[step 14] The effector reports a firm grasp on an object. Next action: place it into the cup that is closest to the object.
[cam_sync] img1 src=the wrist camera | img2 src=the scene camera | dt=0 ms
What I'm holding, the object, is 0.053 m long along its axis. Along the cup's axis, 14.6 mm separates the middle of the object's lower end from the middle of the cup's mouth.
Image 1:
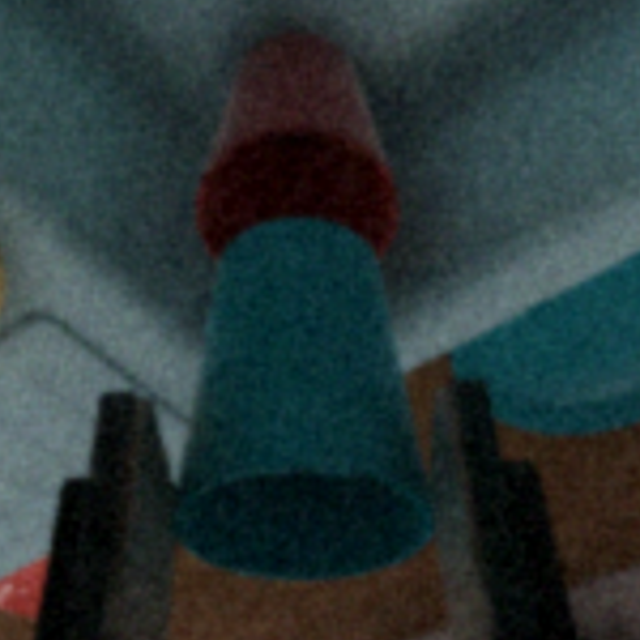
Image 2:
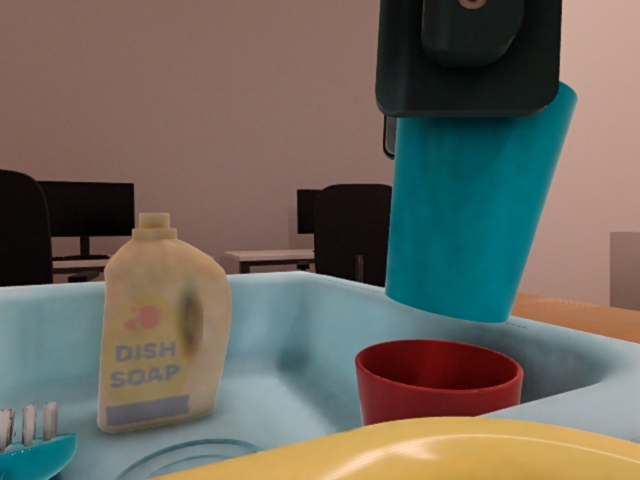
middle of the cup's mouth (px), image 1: (296, 217)
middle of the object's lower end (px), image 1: (297, 272)
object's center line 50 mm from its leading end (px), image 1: (302, 511)
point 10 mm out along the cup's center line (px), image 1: (297, 247)
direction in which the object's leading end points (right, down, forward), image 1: [0.01, -0.78, 0.62]
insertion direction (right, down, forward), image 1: [0.03, -0.66, 0.75]
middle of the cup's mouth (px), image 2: (434, 360)
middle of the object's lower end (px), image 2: (443, 305)
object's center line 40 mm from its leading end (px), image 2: (472, 152)
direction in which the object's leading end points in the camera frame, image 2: [-0.16, 0.98, 0.05]
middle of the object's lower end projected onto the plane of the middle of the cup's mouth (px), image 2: (444, 360)
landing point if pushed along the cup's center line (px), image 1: (297, 227)
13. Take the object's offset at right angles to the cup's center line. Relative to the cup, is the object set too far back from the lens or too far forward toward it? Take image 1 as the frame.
Too far back from the lens, 2.5 mm.
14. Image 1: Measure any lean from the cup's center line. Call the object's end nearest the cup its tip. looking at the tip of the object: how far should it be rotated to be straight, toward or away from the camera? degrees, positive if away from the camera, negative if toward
+10°
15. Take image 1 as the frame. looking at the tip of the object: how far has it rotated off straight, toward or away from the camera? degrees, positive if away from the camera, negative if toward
-10°
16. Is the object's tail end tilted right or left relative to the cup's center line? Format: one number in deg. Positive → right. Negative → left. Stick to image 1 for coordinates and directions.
0
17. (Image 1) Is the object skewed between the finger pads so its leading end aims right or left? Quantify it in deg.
right, 1°
